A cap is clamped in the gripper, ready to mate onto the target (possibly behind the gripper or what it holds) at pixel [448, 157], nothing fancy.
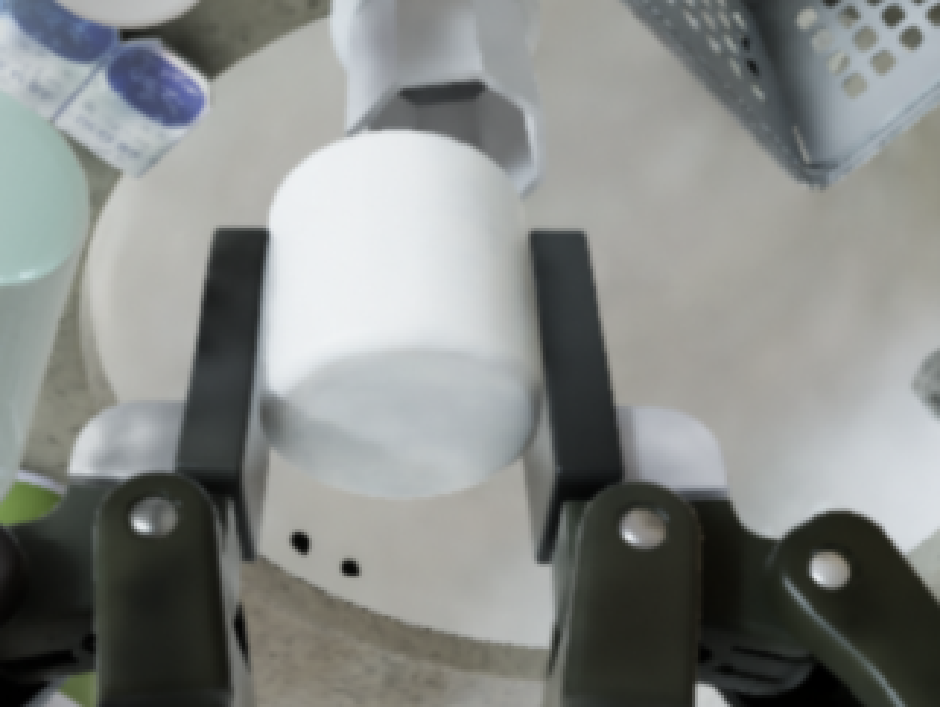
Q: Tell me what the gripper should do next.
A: Swing the cap's rear end 4° towards the camera, pivoting on its leading end. Move the cap 7.5 mm right and 5.3 mm towards the camera. Then guide it straight on.
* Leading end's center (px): (396, 221)
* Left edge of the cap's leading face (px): (272, 227)
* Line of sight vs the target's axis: 36°
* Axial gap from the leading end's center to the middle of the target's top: 6.8 mm
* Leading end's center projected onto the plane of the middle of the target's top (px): (396, 190)
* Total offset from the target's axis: 9.2 mm
